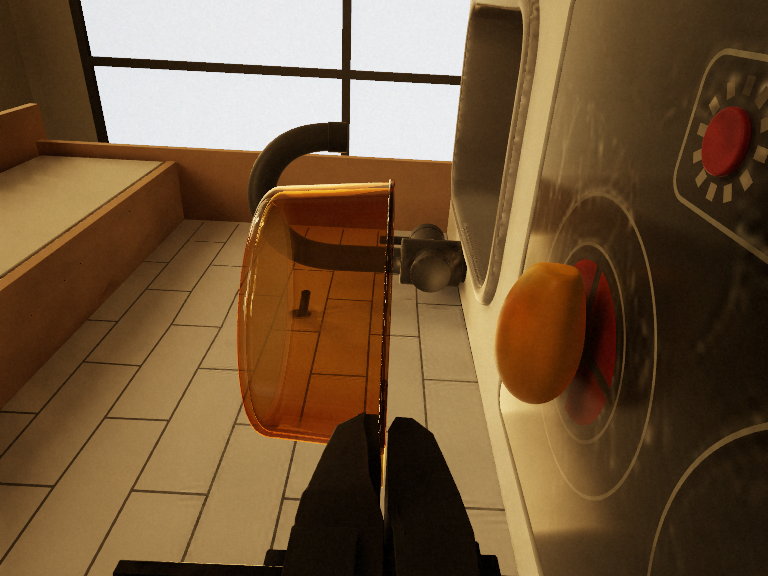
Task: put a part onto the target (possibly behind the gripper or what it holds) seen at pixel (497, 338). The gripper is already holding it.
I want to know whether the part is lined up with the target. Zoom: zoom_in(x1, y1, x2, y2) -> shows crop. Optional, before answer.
zoom_in(90, 100, 560, 570)
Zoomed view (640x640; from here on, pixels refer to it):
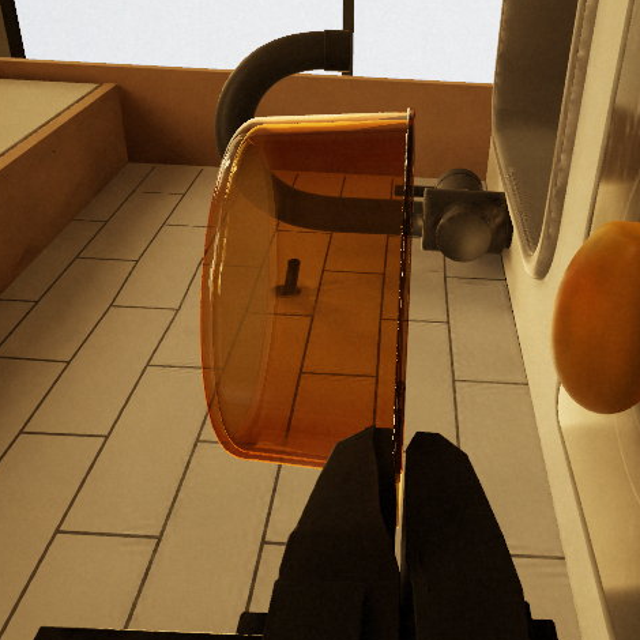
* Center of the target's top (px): (554, 324)
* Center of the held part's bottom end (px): (406, 293)
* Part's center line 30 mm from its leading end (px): (278, 287)
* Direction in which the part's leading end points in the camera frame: [1.00, 0.04, 0.00]
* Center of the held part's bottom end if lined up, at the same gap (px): (405, 317)
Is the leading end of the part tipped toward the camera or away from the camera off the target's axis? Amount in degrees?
0 deg
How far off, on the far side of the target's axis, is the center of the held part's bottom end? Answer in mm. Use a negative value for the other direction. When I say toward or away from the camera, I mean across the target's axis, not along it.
5
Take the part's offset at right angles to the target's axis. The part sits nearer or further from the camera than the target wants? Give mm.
Further, 5 mm.
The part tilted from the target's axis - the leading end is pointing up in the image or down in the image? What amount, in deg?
Up, 1 deg
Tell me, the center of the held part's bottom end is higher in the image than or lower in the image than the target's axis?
Higher
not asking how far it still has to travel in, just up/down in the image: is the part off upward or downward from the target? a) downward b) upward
b
